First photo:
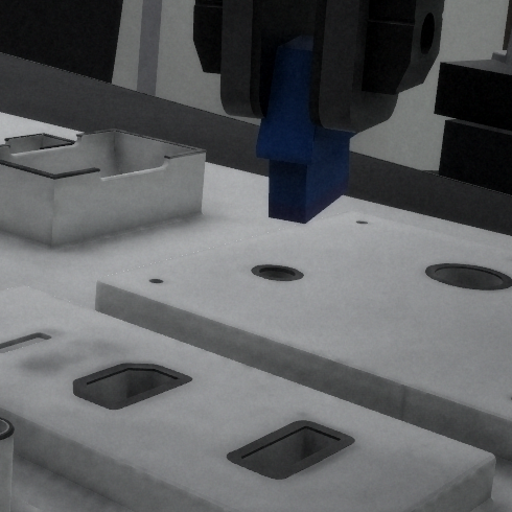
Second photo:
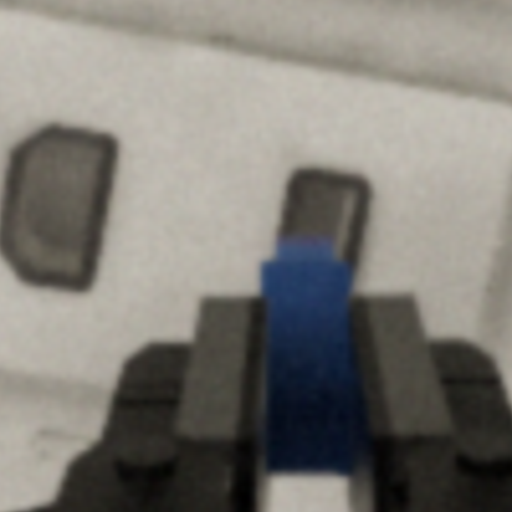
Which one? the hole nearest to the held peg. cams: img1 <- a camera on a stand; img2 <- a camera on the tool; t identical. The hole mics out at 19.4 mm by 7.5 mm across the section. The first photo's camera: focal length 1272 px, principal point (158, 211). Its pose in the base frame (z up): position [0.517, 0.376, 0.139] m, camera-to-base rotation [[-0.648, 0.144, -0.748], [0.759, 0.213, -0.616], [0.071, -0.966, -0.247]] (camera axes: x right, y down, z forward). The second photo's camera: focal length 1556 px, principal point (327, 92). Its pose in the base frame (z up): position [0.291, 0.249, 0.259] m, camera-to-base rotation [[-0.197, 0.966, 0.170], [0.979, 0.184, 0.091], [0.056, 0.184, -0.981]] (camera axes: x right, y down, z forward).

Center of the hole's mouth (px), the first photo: (291, 448)
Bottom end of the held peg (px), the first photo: (309, 203)
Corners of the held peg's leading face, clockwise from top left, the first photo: (267, 217), (313, 184), (348, 190), (305, 224)
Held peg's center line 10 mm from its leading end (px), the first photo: (310, 144)
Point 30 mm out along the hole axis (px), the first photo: (309, 275)
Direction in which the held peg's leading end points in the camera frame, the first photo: [0.02, 0.94, 0.34]
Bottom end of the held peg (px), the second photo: (304, 310)
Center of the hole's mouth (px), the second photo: (316, 253)
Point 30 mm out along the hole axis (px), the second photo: (329, 324)
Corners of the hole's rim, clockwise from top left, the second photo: (304, 181), (357, 191), (329, 323), (277, 314)
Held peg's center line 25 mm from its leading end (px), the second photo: (308, 423)
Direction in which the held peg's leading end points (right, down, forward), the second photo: [-0.03, -0.31, 0.95]
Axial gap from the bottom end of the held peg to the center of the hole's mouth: 40 mm
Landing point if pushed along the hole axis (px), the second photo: (292, 216)
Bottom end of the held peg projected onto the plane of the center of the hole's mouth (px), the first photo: (285, 432)

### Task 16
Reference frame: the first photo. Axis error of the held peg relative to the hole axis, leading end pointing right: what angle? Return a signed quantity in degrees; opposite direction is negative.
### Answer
4

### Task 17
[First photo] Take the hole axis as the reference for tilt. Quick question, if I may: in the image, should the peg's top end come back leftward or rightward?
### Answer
It should come back 4° rightward.

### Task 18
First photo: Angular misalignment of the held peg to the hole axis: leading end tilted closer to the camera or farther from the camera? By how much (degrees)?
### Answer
Farther, 6 degrees

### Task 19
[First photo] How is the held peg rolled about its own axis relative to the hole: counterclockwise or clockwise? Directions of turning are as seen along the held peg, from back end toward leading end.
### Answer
Counterclockwise

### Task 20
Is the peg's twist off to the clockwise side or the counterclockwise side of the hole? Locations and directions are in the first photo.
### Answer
counterclockwise

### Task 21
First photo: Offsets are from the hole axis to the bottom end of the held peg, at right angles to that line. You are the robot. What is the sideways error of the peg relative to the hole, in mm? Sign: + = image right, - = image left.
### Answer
-1 mm

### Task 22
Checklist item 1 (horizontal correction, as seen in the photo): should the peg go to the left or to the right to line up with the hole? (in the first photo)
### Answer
Right

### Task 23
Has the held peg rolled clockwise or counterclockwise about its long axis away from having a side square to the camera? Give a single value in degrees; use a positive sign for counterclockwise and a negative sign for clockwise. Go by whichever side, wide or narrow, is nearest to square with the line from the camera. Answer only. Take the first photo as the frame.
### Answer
-23

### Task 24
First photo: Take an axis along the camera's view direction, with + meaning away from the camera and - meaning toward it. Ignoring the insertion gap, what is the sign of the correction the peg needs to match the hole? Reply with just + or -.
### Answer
-

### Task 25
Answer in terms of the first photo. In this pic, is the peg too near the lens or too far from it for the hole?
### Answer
Too far

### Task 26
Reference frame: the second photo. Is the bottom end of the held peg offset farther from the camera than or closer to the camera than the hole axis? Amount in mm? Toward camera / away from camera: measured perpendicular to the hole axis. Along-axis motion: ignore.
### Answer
Closer, 6 mm

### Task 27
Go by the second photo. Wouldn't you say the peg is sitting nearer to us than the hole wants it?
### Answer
Yes
